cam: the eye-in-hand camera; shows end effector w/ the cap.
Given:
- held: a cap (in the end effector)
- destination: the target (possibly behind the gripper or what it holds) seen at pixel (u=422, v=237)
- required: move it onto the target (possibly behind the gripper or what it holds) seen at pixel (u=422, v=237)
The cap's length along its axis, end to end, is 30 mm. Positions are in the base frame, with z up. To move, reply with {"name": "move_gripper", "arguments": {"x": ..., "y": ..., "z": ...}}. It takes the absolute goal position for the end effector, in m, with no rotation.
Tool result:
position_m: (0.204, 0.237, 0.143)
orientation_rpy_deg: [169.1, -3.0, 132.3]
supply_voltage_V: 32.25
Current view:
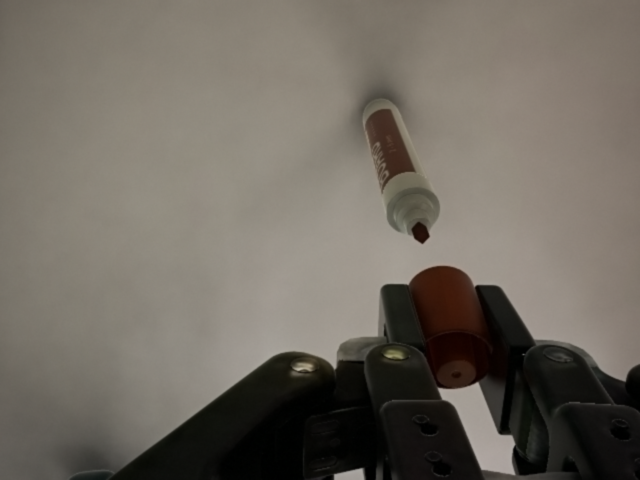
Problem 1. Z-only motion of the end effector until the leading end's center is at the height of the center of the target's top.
{"name": "move_gripper", "arguments": {"x": 0.204, "y": 0.237, "z": 0.117}}
